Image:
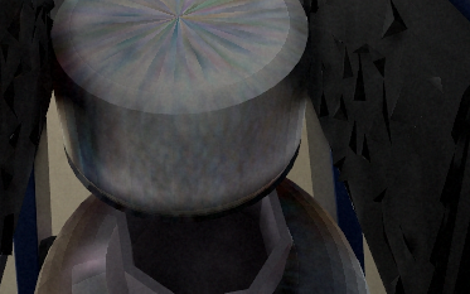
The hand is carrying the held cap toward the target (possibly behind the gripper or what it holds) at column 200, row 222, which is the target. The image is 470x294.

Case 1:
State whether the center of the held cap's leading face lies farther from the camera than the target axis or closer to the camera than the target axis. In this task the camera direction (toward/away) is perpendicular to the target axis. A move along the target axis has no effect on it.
Farther

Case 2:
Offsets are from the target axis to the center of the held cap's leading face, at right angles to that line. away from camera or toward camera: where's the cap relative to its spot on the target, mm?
away from camera, 5.9 mm

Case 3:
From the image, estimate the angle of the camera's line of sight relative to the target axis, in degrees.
24

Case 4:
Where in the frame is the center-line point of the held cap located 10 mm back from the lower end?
x=179, y=69

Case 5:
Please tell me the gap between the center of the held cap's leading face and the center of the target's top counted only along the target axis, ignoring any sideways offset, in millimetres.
18.1

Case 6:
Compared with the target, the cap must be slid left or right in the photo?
Right

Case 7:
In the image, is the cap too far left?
Yes

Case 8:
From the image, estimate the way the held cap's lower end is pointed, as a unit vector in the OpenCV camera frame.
[0.05, 0.76, 0.64]

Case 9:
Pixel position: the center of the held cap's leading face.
x=181, y=124

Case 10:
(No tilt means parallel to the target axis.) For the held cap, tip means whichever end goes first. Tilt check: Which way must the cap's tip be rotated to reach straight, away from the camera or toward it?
The tip must be rotated 11° away from the camera.

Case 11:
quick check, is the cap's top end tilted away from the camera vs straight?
yes

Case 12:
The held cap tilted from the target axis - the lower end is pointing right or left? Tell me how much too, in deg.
1° right

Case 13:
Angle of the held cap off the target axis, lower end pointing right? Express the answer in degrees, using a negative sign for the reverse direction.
+1

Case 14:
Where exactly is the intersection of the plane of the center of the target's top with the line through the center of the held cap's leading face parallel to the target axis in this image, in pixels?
x=182, y=186

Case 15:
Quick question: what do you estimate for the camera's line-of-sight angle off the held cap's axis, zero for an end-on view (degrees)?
43

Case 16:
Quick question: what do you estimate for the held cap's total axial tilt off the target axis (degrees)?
11
